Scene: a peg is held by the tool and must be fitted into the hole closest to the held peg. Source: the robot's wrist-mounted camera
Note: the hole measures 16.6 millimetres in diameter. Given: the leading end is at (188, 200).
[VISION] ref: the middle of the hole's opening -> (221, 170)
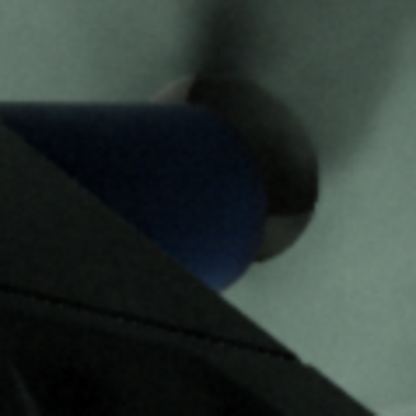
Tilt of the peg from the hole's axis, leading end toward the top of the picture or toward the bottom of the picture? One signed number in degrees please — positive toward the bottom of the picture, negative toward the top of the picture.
12
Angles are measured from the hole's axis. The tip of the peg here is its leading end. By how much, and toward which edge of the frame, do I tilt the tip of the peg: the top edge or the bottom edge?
12° toward the top edge
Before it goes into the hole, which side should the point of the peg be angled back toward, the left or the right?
It should be angled back toward the left.
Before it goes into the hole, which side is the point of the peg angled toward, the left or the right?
It's angled toward the right.
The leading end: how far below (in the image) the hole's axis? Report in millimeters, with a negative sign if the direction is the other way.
0.2
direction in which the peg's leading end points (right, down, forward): [0.68, 0.05, 0.73]
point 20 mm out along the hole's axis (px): (131, 247)
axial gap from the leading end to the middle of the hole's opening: 8.0 mm
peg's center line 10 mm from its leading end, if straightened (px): (141, 240)
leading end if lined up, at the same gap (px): (188, 198)
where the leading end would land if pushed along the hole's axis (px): (220, 172)
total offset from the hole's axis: 0.2 mm
